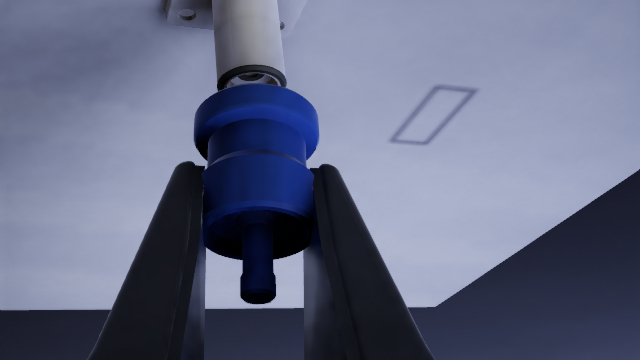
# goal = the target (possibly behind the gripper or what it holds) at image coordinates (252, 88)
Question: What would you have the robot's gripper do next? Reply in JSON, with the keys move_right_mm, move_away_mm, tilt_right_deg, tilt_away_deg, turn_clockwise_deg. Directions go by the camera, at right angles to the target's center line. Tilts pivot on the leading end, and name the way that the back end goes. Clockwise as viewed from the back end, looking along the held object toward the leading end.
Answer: {"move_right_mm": -0.2, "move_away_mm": 3.3, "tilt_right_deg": 4, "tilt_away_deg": 6, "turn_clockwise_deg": 0}
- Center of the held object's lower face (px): [256, 119]
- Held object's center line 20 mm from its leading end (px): [258, 282]
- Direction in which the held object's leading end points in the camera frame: [-0.05, -0.85, 0.53]
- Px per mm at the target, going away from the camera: 4.6
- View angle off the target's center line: 57 degrees
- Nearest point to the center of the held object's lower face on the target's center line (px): [256, 134]
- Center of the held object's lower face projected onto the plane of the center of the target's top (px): [252, 73]
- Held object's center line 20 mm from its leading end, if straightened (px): [271, 288]
